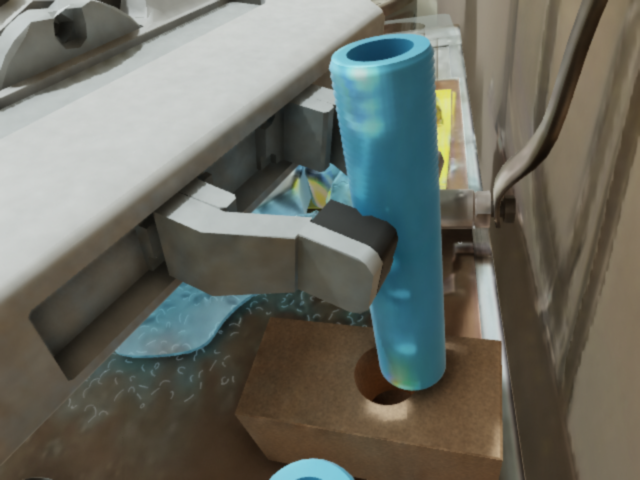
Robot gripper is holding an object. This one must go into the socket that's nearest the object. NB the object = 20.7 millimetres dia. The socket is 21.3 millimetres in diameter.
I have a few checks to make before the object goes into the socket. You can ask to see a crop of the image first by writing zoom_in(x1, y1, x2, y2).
zoom_in(220, 170, 530, 480)
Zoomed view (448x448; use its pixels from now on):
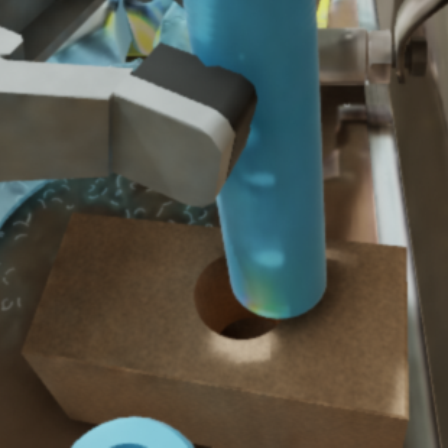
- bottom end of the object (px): (278, 279)
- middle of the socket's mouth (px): (241, 294)
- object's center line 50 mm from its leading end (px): (259, 102)
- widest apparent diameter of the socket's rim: 96 px
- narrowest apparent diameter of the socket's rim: 87 px
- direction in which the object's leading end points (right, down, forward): [0.18, 0.78, 0.60]
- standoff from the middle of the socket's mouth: 4 mm
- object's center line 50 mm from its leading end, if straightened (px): (262, 130)
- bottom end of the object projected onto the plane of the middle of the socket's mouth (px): (278, 287)

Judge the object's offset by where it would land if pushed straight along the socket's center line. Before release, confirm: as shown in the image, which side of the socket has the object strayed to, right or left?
Right

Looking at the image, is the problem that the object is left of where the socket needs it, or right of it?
It's right of it.

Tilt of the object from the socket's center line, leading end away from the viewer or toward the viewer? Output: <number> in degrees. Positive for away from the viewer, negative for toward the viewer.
-8

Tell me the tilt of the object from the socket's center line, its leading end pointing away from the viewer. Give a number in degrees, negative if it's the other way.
-8

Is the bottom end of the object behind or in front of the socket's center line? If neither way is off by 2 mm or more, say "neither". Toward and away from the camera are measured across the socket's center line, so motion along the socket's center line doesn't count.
neither

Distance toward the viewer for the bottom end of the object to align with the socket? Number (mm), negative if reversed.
1
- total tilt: 8°
